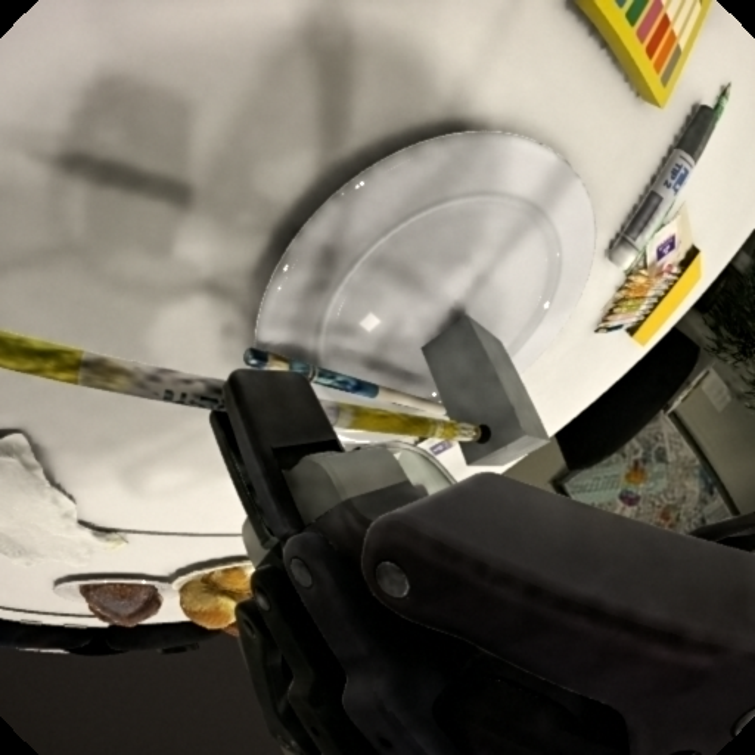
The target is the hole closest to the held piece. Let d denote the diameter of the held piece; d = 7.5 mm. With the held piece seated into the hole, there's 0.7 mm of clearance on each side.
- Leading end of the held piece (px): (475, 433)
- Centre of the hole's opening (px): (482, 434)
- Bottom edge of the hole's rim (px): (480, 444)
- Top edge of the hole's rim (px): (484, 424)
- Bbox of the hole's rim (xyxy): [473, 424, 491, 444]
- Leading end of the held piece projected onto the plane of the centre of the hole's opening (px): (482, 434)

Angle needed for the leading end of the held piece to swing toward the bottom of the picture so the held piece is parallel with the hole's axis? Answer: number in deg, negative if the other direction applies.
2.2

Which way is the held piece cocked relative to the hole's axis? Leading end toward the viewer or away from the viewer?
Toward

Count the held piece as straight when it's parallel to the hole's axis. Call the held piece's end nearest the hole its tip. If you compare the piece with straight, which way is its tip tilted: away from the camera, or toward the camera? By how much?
Toward the camera, 5.9 degrees
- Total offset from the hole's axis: 0.3 mm
